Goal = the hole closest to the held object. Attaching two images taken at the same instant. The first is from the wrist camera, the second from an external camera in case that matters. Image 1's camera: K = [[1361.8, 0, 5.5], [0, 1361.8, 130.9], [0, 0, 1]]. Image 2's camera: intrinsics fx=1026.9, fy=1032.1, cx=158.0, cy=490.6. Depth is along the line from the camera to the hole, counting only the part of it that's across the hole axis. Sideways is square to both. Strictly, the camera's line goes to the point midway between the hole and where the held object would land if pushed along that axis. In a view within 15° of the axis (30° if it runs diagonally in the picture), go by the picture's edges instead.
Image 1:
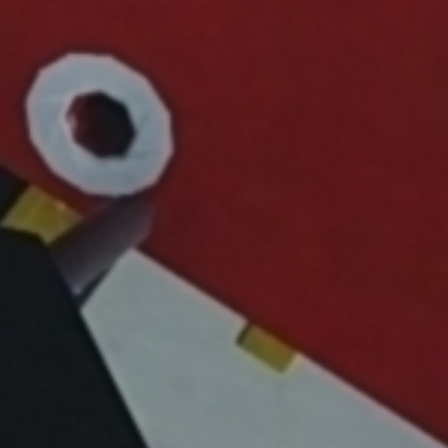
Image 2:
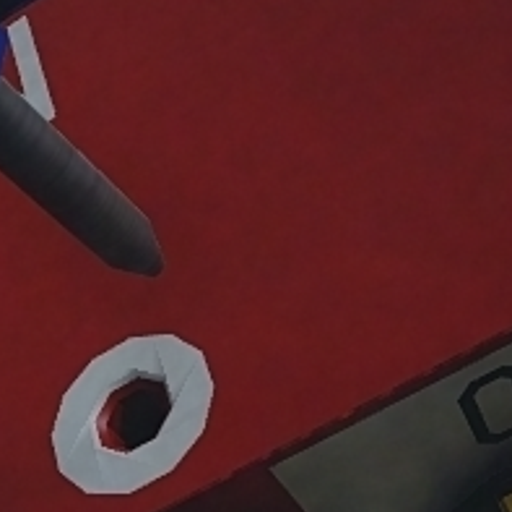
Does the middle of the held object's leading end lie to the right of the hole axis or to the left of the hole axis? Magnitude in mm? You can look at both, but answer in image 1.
10.9 mm right

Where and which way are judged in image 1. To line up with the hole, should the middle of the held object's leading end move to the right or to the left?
left

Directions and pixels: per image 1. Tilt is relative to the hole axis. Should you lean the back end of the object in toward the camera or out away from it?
away
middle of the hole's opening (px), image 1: (97,126)
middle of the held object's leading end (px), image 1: (148,203)
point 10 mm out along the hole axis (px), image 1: (66,161)
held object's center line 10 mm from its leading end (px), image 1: (107,234)
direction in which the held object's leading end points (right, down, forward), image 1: [0.54, -0.30, 0.79]
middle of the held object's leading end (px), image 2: (157,270)
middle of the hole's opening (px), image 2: (129,412)
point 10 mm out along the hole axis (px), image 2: (82,364)
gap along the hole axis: 12.9 mm
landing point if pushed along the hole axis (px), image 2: (212,341)
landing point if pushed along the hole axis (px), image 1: (185,155)
